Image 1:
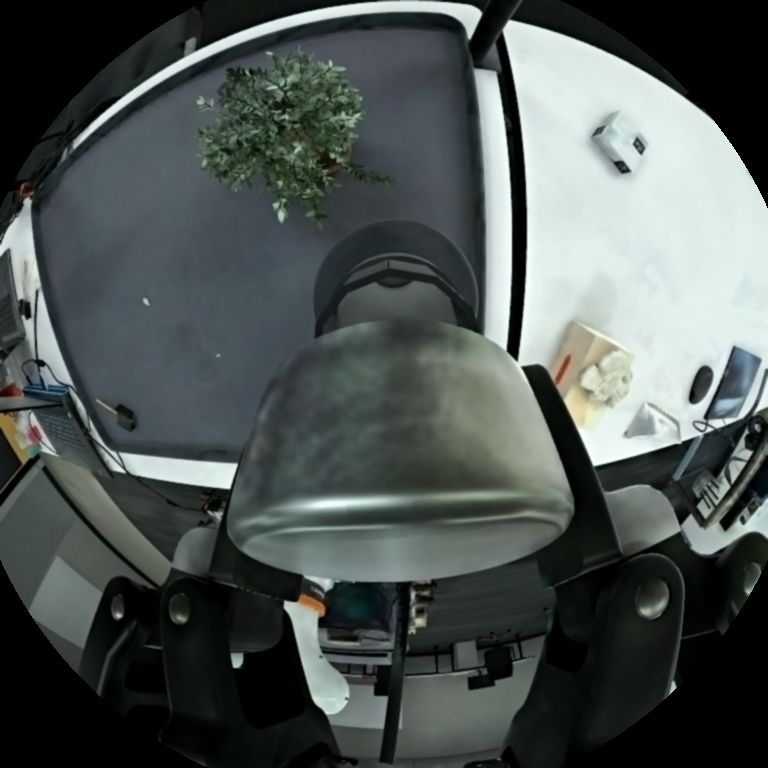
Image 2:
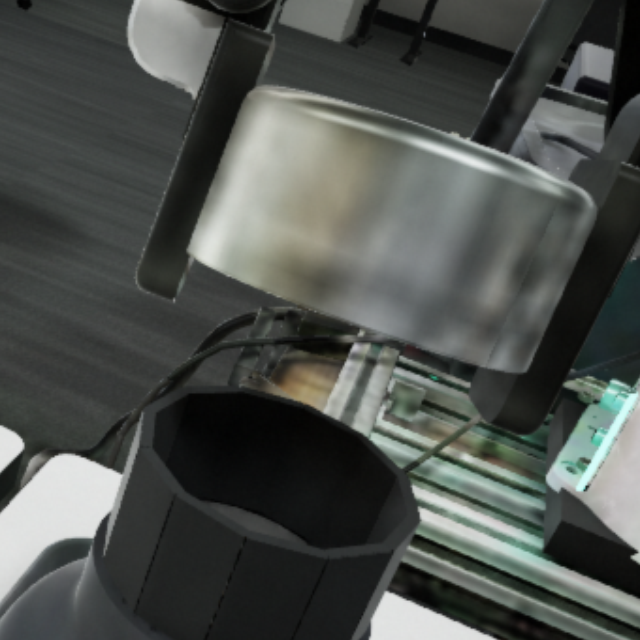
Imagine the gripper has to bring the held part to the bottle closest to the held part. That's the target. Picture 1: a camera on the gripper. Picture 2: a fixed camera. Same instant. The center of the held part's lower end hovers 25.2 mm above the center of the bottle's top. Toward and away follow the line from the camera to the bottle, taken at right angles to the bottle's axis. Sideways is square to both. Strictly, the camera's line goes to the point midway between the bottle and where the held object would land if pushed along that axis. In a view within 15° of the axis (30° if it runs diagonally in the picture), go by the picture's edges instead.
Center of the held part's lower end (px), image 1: [397, 434]
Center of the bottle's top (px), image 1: [397, 356]
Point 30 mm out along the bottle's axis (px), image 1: [401, 432]
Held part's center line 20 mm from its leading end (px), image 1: [402, 541]
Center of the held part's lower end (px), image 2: [349, 307]
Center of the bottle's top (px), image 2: [279, 462]
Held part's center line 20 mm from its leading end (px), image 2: [404, 169]
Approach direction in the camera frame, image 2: [-0.24, 0.83, 0.50]
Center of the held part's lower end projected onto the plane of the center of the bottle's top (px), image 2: [291, 452]
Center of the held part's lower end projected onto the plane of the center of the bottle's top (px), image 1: [395, 371]
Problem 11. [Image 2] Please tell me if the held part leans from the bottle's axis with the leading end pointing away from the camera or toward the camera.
Toward
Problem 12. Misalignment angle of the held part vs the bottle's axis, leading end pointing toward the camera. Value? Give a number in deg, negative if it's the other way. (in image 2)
16
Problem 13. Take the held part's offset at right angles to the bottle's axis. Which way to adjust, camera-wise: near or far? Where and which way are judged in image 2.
Near.
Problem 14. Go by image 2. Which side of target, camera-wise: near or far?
Far.
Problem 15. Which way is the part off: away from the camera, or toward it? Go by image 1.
away
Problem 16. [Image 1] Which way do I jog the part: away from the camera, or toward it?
toward
